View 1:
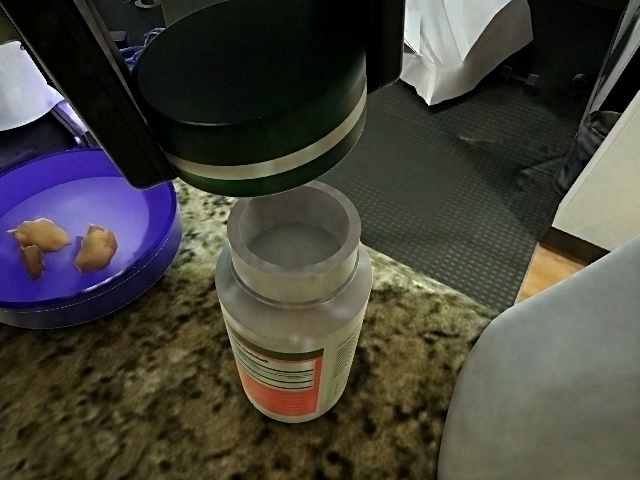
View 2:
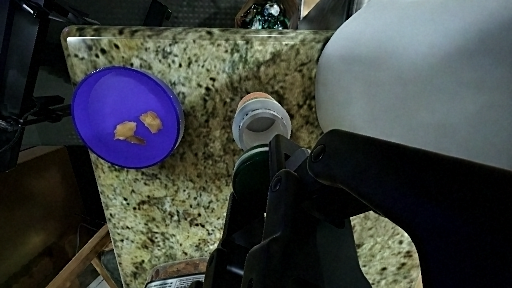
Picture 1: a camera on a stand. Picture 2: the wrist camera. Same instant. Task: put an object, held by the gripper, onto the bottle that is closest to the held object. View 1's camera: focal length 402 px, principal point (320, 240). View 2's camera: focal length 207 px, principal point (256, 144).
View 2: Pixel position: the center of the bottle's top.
(263, 136)
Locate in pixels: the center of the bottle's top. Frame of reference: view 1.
(294, 222)
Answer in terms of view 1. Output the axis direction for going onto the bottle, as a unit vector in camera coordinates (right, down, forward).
[-0.05, 0.64, 0.77]
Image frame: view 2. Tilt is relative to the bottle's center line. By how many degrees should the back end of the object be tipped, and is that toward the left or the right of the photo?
7°, toward the right.
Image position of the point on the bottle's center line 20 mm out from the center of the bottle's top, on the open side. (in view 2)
(265, 145)
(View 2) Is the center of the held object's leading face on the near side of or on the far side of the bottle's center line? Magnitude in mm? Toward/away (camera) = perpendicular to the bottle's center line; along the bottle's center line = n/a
10 mm to the far side
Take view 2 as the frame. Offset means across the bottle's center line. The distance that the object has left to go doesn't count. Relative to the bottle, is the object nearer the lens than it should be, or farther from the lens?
Farther
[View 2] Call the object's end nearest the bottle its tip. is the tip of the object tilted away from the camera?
no
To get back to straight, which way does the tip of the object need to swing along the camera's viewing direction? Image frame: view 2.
Away from the camera
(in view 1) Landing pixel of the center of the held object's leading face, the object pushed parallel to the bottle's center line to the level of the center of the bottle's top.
(272, 246)
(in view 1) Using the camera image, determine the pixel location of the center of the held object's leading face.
(263, 118)
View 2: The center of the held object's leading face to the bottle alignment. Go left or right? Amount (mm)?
2 mm right
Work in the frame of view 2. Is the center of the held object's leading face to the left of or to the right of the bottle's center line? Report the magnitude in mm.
2 mm left
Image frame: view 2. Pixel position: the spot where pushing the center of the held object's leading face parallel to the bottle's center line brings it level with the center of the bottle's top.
(263, 149)
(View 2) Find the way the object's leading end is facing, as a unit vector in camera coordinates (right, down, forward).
[0.04, -0.48, 0.87]
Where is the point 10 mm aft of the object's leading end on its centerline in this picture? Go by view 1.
(249, 72)
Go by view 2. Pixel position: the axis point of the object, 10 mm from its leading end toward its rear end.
(268, 183)
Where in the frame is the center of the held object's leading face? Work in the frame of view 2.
(267, 172)
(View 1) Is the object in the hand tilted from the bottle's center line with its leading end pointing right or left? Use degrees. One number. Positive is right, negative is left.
+10
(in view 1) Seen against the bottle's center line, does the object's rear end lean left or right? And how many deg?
10° left
